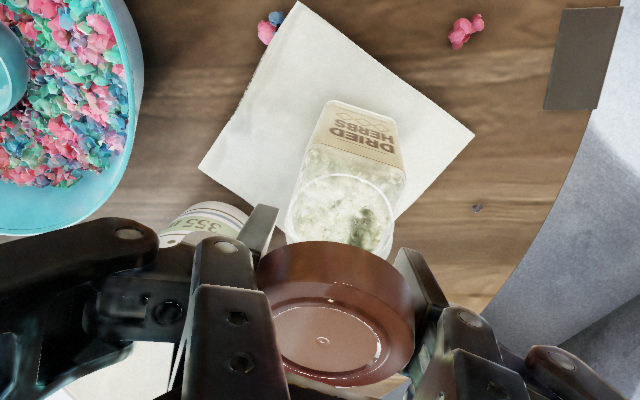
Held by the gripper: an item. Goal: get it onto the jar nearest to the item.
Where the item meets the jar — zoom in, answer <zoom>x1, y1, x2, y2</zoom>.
<zoom>160, 40, 520, 400</zoom>
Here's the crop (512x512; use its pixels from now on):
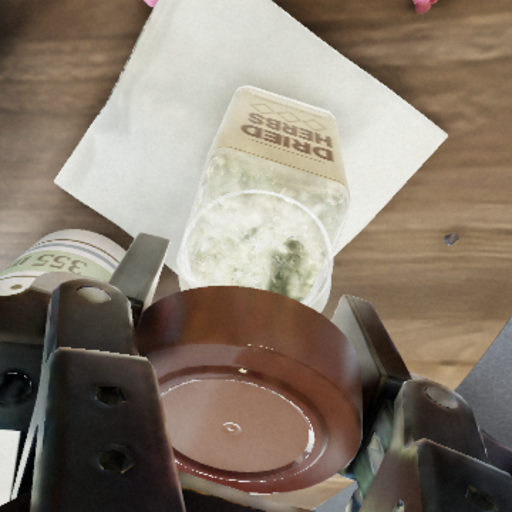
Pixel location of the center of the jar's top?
(253, 281)
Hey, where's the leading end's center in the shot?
(240, 371)
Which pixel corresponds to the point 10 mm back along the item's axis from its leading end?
(233, 416)
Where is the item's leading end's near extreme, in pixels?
(251, 285)
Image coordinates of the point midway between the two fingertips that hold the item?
(241, 303)
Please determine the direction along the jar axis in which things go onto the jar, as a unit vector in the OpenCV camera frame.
[0.11, -0.46, 0.88]
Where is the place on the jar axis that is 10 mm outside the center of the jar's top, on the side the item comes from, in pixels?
(250, 304)
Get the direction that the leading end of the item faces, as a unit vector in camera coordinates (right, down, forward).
[0.14, -0.60, 0.79]
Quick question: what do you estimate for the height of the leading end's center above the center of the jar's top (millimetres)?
36
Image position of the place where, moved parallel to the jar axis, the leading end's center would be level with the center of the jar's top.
(254, 271)
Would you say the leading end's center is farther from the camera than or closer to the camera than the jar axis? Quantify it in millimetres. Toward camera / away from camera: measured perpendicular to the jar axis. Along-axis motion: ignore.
3 mm closer
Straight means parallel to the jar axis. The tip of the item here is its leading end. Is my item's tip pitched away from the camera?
No.
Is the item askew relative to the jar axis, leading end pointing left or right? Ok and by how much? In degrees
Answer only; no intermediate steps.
1° right
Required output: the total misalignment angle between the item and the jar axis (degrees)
10
